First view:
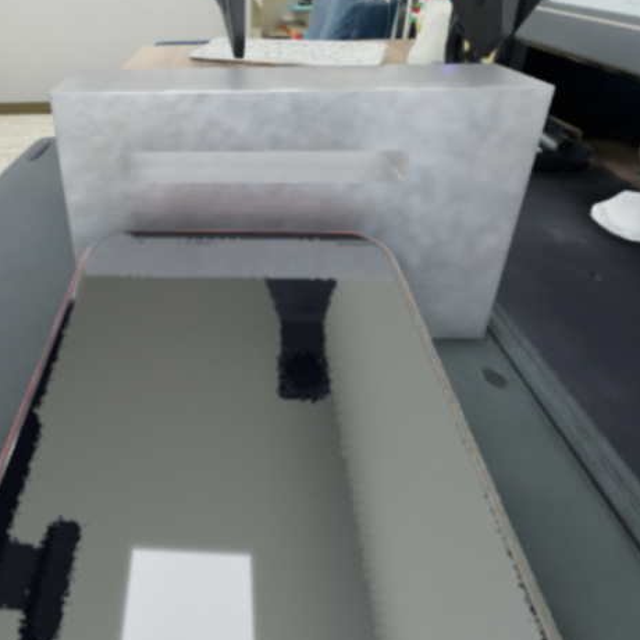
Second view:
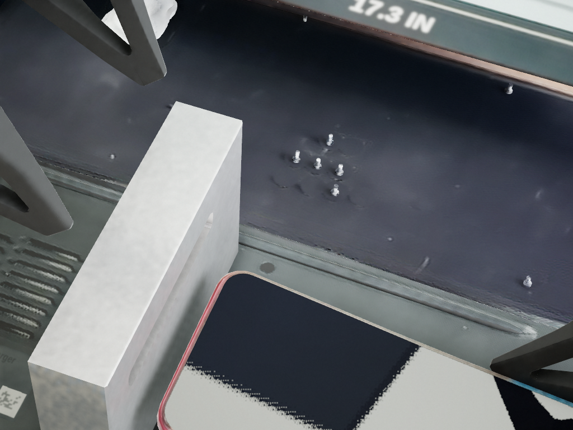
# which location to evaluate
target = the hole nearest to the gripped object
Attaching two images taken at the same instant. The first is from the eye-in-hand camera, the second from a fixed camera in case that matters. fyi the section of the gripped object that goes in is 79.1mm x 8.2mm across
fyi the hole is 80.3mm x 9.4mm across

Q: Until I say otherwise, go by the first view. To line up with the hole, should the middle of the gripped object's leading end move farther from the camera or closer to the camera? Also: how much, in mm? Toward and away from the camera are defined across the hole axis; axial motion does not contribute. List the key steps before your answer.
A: The first view: leading end at [235, 237], hole at [260, 167]
The second view: leading end at [188, 344], hole at [172, 295]
Let g be the gap along the axis, d the offset away from the first view's camera, and s the offset to the right in the first view
s ≈ -9.0 mm
In the first view it looks 17.6 mm out along the axis: 0.42 g + 0.9 d + 0.08 s = 17.6
In the second view it looks 11.1 mm out along the axis: 0.97 g + 0.21 d + 0.11 s = 11.1
Solving: g = 9.0 mm, d = 16.2 mm
So: closer, 16.2 mm
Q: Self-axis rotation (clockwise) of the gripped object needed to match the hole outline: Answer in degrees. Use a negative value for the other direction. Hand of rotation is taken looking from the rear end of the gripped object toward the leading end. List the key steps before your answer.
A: Across its leading end, its midline runs from [113, 237] to [359, 238]
Matched to the hole, that would run from [113, 237] to [359, 237]
So it's rolled about 0°
So: 0
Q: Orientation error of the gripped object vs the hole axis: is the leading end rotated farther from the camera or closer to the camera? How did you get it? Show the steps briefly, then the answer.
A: Leading end at [235, 237]
50 mm back along its center line: [244, 421]
If it were straight, that would be at [242, 397]
The difference has a component of 26.5 px farther from the camera
At about 4.03 px/mm, that's 26.5 / 4.03 = 6.6 mm
Its rear end leans asin(6.6 / 50) = 8° that way, so its leading end points closer to the camera
So: closer
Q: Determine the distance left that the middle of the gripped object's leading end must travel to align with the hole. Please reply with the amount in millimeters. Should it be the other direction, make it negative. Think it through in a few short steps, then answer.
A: Leading end at [235, 237], hole at [260, 167]
Gap along the axis ≈ 8.9 mm
Pushed straight in, it lands at [234, 220]
Its miss has a component of 31.9 px left
Scale that way ≈ 3.56 px/mm
Offset = 31.9 / 3.56 = 9.0 mm
So: -9.0
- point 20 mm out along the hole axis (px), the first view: [267, 202]
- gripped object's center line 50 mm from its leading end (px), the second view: [313, 394]
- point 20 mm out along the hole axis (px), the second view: [223, 312]
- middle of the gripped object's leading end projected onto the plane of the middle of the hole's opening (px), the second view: [166, 336]
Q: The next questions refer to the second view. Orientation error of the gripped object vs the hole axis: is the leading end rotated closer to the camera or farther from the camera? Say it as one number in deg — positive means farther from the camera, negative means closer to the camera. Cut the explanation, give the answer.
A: -7
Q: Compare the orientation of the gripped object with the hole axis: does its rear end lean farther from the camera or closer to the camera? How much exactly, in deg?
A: farther, 7°
